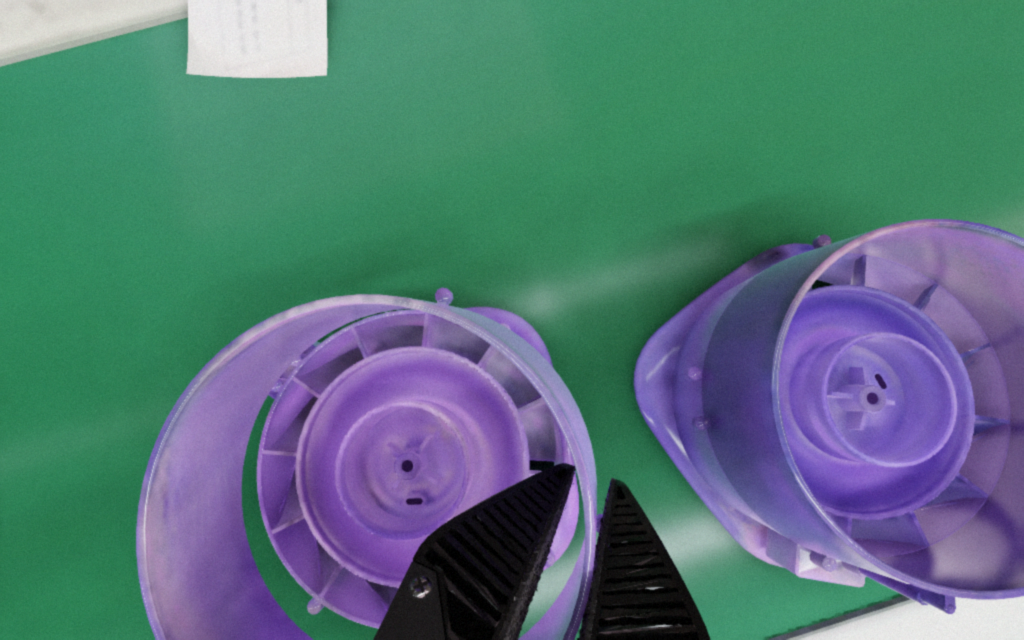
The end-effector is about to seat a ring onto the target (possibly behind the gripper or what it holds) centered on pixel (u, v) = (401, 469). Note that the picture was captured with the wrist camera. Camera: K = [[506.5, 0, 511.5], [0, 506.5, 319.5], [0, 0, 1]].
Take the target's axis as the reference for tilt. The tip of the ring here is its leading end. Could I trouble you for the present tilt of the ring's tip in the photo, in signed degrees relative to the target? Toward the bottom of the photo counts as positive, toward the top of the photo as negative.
-3°

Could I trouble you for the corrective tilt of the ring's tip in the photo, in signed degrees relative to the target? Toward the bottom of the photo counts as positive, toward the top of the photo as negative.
+3°

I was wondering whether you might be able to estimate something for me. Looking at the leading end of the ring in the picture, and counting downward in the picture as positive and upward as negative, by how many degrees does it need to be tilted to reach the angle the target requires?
+3°

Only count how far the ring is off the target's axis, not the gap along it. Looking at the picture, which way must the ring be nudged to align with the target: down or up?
Up

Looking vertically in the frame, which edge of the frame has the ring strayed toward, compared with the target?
The bottom edge

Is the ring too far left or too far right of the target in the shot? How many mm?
Right, 6.1 mm

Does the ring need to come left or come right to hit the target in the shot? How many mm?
Left, 6.1 mm

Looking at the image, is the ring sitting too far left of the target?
No

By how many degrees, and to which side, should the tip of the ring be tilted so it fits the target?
4° to the left
